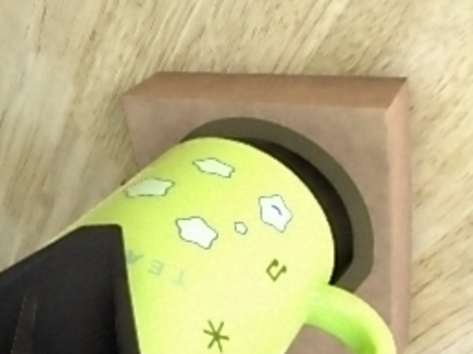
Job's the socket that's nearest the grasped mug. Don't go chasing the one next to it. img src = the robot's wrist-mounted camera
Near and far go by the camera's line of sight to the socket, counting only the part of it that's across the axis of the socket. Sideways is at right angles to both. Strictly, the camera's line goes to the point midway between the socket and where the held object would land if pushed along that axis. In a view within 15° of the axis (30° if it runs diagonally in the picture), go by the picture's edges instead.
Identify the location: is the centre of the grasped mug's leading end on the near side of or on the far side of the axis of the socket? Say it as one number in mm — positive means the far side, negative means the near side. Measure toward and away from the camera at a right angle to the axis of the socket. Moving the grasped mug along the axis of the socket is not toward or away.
-21.1
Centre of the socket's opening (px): [262, 224]
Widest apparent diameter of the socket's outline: 191 px
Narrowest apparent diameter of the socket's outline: 140 px
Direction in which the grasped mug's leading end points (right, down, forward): [0.55, -0.36, 0.75]
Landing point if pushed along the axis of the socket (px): [273, 187]
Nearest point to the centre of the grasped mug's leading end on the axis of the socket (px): [227, 266]
